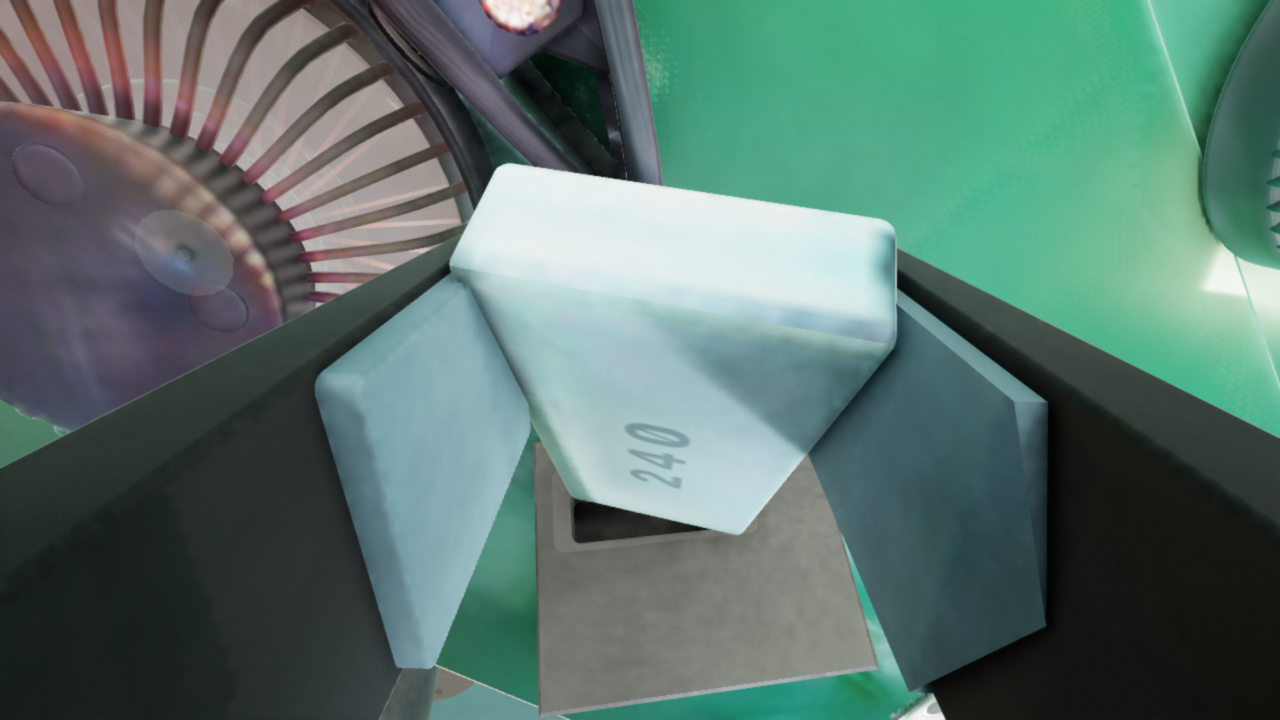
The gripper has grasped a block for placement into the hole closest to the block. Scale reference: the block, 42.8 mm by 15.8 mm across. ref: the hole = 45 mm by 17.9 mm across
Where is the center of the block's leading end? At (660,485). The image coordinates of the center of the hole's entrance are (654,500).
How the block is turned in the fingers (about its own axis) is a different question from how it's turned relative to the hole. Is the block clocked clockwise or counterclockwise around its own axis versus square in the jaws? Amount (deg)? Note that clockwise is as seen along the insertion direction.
Clockwise, 11 deg

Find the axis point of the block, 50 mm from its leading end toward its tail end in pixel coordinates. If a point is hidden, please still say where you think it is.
(664,404)

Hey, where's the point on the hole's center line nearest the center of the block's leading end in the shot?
(659,487)

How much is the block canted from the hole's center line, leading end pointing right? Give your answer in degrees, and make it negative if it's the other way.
5

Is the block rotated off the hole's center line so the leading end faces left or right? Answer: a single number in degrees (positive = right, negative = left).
5

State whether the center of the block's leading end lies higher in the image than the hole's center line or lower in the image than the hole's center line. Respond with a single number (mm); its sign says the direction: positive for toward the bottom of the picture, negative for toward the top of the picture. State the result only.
-0.3

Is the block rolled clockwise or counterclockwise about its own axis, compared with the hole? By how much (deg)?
Clockwise, 19 deg

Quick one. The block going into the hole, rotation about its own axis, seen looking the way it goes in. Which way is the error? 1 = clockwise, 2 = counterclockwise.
1

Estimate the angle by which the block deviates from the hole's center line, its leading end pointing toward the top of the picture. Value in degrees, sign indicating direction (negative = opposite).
0

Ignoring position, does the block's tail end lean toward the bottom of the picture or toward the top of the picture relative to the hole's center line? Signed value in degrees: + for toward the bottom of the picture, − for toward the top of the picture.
0

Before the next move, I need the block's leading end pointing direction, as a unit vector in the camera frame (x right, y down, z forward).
[0.02, 0.48, 0.88]

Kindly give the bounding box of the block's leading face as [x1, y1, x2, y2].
[568, 438, 750, 537]

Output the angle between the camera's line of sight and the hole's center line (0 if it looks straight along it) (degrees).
14 deg

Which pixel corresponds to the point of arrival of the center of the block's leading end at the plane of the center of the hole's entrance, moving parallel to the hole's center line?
(654,499)
